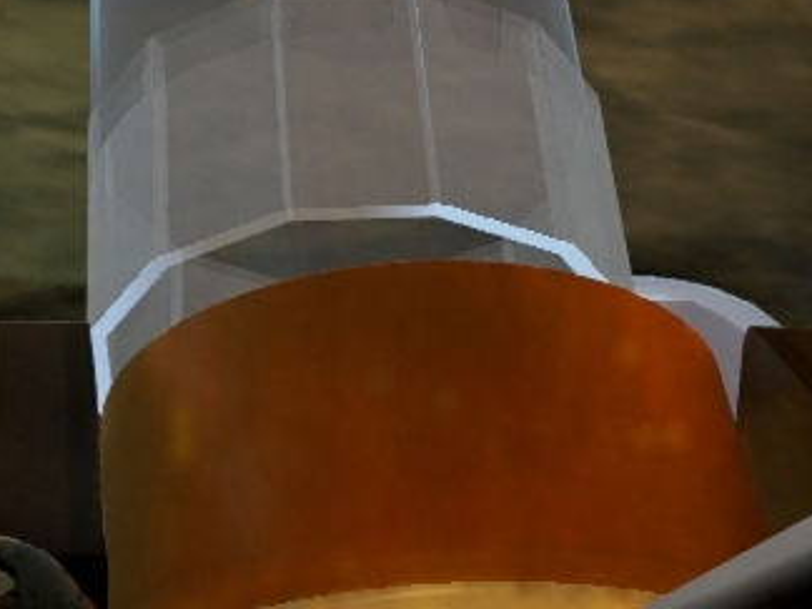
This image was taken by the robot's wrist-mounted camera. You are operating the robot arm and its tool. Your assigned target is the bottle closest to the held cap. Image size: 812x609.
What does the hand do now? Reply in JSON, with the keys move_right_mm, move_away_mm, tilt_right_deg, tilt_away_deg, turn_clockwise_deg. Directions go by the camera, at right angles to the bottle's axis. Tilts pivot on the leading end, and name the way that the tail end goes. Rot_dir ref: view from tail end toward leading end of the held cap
{"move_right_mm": -3.0, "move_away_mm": -1.8, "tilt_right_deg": -1, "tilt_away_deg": -4, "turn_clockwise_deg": 0}

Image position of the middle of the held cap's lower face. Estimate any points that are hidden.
(408, 415)

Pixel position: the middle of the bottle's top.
(361, 363)

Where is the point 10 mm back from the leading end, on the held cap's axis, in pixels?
(422, 545)

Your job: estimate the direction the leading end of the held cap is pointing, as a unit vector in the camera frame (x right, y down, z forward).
[-0.01, -0.77, 0.64]

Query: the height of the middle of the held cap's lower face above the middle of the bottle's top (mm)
4 mm

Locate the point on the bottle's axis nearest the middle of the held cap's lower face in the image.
(365, 405)

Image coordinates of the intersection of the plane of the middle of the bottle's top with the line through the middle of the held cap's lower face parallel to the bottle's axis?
(404, 373)
